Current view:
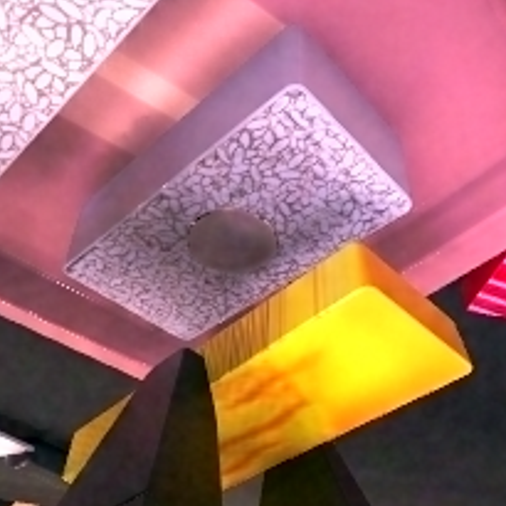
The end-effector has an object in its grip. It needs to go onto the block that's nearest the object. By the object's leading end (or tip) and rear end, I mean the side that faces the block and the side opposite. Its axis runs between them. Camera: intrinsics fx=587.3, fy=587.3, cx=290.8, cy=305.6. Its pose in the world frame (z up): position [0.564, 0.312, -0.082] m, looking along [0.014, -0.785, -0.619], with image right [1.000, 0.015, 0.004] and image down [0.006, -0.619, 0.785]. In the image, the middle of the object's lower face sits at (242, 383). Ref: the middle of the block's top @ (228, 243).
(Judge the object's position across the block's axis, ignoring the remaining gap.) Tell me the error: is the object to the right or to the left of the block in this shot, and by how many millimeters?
To the right, 4.7 millimeters
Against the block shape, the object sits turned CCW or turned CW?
CCW
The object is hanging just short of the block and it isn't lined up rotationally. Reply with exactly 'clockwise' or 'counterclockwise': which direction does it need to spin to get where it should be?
clockwise
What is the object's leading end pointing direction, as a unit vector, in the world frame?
[0.00, -0.08, -1.00]
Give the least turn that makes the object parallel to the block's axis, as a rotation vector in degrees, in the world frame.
[5, 0, 0]
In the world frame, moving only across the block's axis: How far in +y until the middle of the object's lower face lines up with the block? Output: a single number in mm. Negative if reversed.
+6.0
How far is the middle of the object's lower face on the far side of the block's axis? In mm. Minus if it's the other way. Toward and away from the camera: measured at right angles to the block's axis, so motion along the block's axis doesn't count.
+5.6
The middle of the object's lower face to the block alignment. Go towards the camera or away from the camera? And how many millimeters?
towards, 5.6 mm
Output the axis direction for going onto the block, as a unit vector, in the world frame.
[0.00, 0.00, -1.00]
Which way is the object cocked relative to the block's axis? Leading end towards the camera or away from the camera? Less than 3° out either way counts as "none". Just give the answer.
away
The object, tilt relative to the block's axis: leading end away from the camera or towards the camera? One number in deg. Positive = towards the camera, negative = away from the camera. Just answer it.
-5
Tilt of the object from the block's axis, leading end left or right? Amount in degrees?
right, 1°
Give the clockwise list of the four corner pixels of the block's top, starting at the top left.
(55, 272), (296, 78), (422, 211), (186, 345)
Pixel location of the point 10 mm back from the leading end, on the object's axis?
(239, 431)
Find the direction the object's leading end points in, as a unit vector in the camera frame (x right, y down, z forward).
[0.00, -0.73, 0.68]
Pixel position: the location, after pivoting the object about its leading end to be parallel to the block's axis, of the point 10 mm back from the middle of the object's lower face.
(239, 433)
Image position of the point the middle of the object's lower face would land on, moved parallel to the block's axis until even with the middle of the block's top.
(249, 263)
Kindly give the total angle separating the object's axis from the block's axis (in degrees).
5°
